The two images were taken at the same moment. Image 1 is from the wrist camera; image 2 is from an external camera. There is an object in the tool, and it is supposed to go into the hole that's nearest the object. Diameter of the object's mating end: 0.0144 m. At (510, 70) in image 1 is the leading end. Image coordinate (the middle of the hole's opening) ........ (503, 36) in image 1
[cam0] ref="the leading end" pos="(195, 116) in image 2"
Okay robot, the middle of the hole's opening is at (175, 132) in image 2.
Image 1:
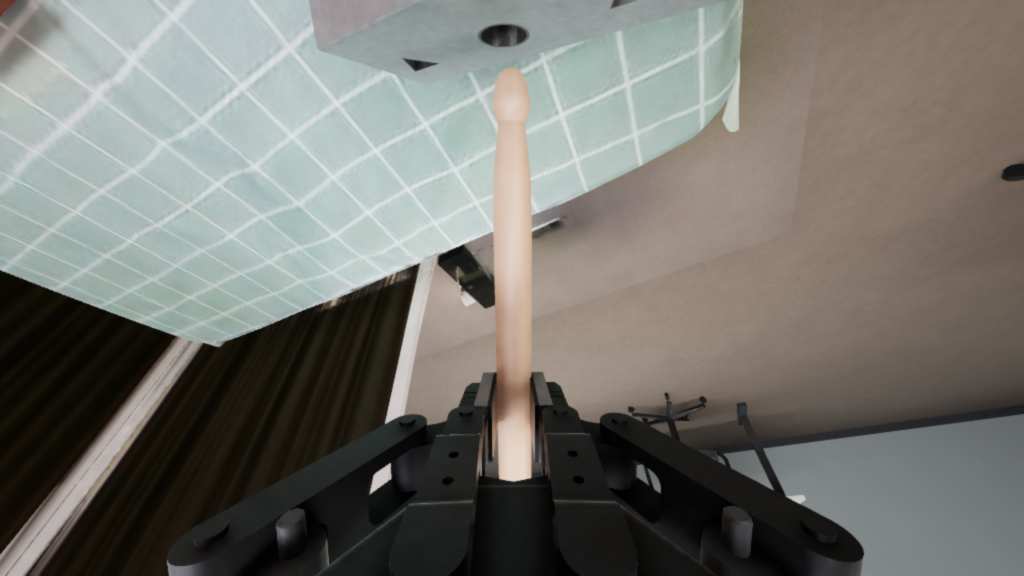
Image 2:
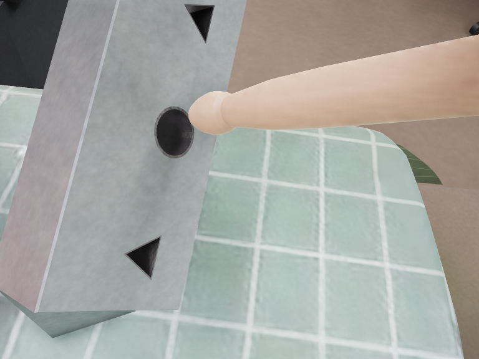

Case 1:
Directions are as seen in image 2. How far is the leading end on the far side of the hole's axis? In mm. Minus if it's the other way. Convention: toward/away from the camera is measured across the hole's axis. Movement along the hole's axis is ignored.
-1.3

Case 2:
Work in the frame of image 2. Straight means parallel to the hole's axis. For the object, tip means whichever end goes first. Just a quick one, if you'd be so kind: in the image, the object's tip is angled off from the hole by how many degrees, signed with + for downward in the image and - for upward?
+4°

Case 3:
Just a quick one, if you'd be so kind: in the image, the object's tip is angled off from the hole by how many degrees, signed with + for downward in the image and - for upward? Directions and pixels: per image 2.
+4°

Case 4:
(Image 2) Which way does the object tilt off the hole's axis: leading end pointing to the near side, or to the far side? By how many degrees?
far side, 4 degrees

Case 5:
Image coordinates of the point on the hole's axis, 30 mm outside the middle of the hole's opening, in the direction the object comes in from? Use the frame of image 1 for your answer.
(506, 124)

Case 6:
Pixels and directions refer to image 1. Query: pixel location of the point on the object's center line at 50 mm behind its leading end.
(512, 208)

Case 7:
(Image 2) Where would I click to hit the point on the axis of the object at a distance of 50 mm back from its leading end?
(315, 99)

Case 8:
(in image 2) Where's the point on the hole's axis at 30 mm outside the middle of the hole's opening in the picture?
(234, 132)

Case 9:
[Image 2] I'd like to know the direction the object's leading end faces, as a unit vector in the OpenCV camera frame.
[-0.71, -0.02, 0.70]

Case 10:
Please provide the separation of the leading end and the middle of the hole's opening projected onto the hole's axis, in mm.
12.9 mm

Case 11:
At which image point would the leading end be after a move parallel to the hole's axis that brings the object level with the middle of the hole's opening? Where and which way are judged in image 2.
(171, 117)

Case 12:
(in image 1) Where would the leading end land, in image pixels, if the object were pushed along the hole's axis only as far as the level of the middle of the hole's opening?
(510, 29)
